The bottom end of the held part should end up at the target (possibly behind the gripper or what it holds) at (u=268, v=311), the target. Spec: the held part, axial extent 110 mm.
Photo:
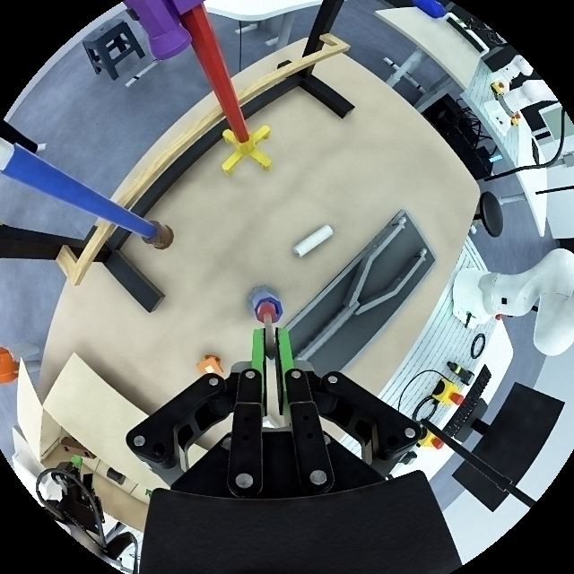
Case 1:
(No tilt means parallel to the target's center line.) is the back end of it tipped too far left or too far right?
left

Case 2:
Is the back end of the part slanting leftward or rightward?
It slants leftward.

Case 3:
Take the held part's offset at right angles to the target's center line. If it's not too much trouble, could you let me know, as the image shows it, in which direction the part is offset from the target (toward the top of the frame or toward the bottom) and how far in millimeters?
Toward the top of the frame, 2.5 mm

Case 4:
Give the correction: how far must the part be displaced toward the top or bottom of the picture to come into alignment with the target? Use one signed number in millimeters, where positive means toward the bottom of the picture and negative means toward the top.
+2.5 mm

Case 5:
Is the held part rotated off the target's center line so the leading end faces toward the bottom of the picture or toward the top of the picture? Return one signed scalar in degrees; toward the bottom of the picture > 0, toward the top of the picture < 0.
-7
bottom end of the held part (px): (266, 309)
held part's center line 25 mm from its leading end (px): (267, 316)
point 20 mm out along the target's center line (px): (270, 314)
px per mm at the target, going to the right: 0.9

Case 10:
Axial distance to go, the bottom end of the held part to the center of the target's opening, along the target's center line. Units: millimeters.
Unclear when looking along the axis: roughly 0 to 19 mm. A side view would settle it.
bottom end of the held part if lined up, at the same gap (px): (269, 312)
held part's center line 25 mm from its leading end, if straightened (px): (269, 314)
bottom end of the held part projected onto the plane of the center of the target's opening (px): (266, 308)
